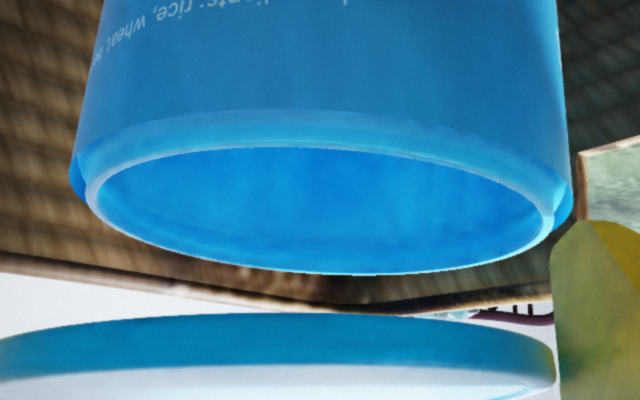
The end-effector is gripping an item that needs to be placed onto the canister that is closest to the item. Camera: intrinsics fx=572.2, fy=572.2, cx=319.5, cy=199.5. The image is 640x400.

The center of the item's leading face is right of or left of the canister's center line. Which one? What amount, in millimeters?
7 mm left

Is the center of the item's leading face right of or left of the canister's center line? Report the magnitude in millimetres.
7 mm left

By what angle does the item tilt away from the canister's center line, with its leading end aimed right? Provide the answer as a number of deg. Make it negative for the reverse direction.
-4

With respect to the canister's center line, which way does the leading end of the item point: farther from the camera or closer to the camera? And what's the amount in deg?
6° farther

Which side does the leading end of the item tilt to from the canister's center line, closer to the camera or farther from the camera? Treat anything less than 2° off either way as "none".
farther

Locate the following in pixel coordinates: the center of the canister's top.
(318, 232)

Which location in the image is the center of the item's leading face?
(271, 371)

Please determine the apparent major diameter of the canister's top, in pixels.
470

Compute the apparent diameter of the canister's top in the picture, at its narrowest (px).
132

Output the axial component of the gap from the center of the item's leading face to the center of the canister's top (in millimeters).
28

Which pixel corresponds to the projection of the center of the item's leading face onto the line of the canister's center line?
(309, 373)

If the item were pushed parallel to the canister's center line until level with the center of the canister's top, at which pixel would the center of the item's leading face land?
(282, 231)
